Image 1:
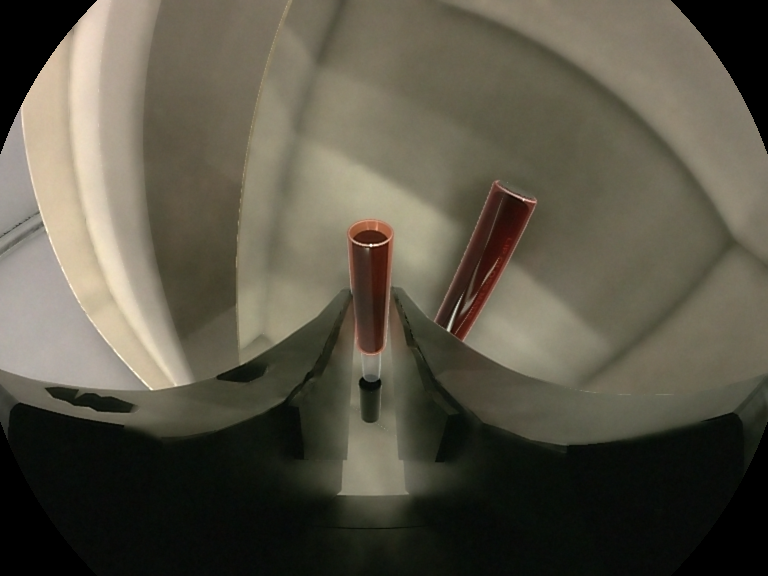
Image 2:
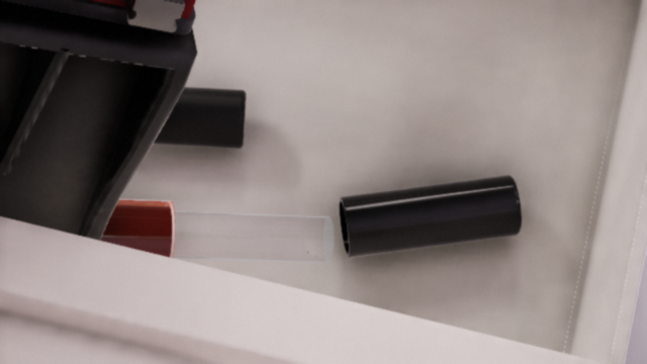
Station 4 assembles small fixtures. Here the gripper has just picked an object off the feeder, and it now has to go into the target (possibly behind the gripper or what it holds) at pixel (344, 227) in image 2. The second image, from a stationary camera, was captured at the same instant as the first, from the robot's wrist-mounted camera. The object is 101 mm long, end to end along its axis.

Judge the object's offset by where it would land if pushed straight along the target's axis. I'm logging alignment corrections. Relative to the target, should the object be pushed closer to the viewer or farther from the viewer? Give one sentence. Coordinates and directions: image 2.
It should be pushed closer to the viewer.
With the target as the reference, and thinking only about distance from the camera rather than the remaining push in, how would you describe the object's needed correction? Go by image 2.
Closer to the camera
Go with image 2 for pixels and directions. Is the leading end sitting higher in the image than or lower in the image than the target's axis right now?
lower
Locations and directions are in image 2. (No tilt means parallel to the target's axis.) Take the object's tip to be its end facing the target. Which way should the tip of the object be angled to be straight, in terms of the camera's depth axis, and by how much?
Toward the camera, 9.1°
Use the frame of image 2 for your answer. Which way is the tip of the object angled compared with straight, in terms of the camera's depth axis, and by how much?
Away from the camera, 9.1°
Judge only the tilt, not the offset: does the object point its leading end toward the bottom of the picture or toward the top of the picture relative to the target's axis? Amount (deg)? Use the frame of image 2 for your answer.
9.2° down
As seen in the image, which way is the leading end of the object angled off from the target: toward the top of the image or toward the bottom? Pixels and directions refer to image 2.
bottom
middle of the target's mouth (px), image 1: [370, 382]
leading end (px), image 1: [371, 374]
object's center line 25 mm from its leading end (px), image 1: [371, 353]
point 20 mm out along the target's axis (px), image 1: [370, 361]
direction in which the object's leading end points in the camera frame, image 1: [-0.03, 0.69, 0.73]
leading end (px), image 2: [328, 239]
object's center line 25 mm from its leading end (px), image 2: [218, 236]
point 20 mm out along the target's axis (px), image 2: [254, 239]
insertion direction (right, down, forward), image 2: [0.99, -0.13, 0.10]
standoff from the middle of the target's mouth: 3.6 mm
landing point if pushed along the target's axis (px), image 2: [344, 237]
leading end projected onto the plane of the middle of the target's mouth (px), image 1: [371, 378]
